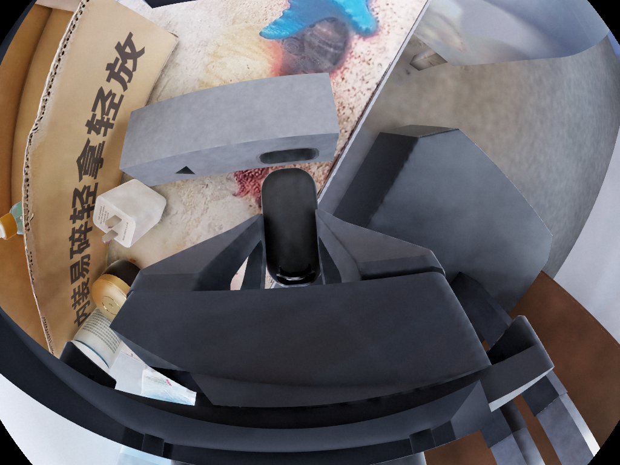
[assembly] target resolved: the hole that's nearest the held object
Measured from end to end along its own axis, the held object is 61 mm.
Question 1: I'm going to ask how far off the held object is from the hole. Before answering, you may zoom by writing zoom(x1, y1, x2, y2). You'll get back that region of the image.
zoom(180, 120, 400, 340)
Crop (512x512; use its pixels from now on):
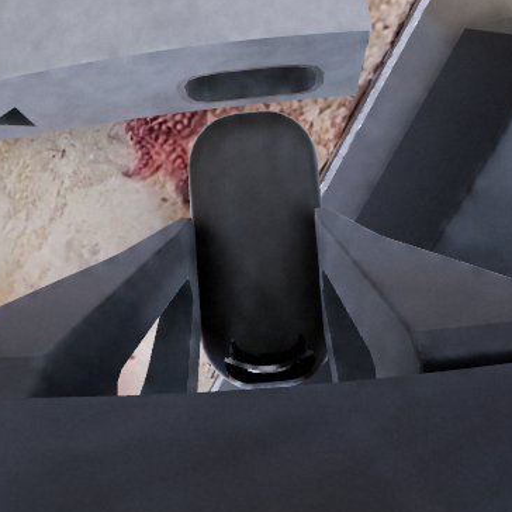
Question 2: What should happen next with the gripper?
Shift the held object 0.1 cm to the right and 0.2 cm away from the viewer. Then push it straight in.
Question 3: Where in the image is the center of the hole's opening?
(250, 84)
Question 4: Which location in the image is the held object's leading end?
(248, 115)
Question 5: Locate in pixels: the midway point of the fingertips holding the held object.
(255, 239)
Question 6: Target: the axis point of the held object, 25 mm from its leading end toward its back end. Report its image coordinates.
(257, 221)
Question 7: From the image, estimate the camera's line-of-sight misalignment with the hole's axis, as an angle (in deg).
63°
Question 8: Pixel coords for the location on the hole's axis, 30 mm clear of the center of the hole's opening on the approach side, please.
(260, 205)
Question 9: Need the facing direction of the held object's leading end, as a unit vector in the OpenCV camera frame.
[-0.10, -0.99, 0.12]
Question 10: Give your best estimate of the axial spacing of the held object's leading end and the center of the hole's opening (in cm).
0.9 cm
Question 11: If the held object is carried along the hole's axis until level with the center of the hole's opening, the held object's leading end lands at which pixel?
(246, 81)
